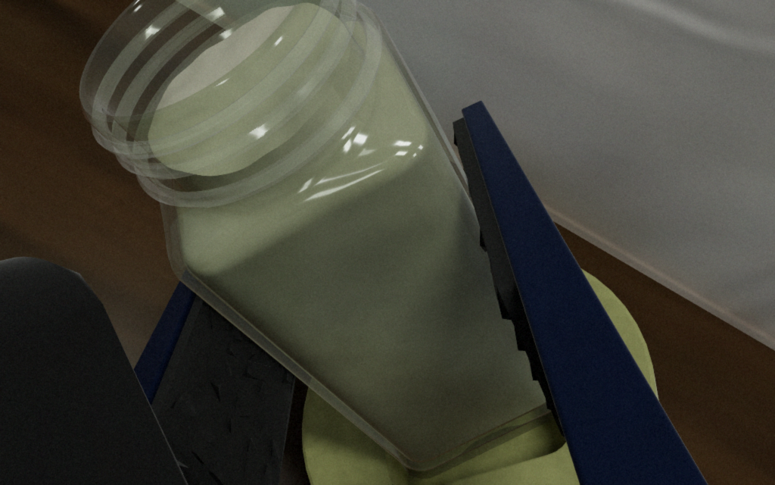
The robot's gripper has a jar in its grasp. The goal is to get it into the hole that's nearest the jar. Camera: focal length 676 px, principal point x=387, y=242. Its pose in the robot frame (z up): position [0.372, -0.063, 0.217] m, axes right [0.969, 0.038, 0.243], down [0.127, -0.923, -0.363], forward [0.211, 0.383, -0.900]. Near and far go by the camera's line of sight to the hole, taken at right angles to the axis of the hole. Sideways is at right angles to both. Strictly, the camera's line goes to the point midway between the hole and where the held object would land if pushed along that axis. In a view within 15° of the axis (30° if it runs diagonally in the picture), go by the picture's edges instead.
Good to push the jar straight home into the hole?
No. Swing the jar's back end 4° right, pivoting on its leading end. Turn it 8° clockwise, as seen from its back end. Shift the jar 2 mm left and 1 mm to the near side. Then push it straight in.
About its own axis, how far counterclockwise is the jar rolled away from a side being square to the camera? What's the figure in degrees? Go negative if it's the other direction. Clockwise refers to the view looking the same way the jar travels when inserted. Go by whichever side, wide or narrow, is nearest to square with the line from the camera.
-13
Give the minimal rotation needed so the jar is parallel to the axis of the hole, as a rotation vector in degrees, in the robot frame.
[-2, 2, -3]
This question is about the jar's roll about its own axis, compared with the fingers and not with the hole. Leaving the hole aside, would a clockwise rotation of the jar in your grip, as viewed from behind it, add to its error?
No
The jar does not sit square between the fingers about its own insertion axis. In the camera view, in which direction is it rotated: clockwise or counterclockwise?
Counterclockwise
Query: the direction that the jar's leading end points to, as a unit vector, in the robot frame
[0.62, -0.23, -0.75]
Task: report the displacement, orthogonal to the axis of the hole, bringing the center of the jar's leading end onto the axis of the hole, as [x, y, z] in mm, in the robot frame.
[-1.7, -1.7, -0.7]
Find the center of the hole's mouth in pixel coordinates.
x=462, y=387
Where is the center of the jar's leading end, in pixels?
x=462, y=366
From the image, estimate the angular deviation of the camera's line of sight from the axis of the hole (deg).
32°
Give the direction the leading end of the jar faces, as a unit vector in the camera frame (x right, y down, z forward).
[0.41, 0.56, 0.72]
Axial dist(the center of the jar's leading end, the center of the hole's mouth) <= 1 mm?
no
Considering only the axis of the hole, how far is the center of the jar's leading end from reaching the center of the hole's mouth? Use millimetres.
7 mm
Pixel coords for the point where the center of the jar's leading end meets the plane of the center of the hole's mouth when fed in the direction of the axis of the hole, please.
x=470, y=380
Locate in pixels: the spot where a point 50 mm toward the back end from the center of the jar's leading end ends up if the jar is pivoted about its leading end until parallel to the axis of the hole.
x=382, y=228
